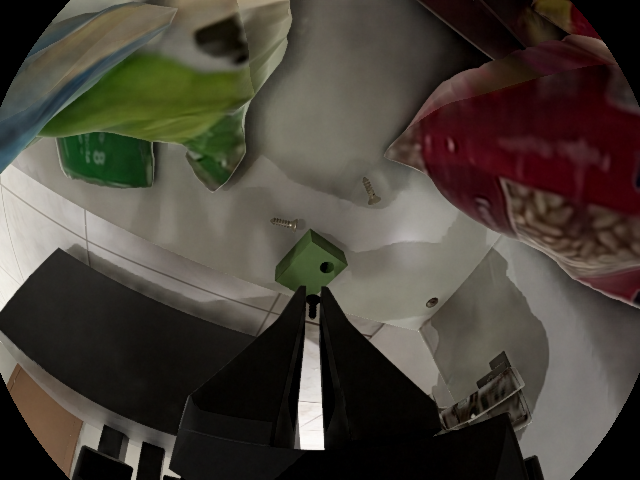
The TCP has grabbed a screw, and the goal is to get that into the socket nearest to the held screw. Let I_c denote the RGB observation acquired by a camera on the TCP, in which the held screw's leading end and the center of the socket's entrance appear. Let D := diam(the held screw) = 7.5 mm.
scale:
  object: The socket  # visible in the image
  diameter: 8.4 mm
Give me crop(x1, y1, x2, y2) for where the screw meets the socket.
crop(260, 240, 360, 340)
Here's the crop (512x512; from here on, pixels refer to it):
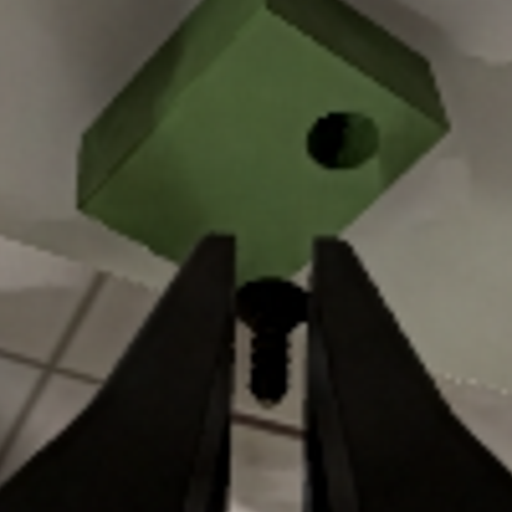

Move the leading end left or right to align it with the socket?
right

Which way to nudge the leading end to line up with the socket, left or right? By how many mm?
10 mm right

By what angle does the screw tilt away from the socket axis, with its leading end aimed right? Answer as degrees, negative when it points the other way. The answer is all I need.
+7

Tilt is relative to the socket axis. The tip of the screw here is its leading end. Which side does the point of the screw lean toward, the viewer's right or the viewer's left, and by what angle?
The viewer's right, 7°

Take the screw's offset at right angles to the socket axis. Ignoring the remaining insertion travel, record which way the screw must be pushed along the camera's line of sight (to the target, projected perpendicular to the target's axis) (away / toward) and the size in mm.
Away, 2 mm

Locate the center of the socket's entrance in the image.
(343, 141)

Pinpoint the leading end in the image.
(272, 300)

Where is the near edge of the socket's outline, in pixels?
(339, 110)

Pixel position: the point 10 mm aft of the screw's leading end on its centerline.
(269, 387)

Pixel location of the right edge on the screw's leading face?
(312, 298)

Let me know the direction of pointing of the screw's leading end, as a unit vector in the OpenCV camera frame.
[0.01, -0.60, 0.80]

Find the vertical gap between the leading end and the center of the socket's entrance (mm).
25

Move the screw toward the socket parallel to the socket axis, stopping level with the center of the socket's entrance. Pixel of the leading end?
(253, 142)

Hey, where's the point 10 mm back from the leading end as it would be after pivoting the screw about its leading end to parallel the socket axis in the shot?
(281, 379)
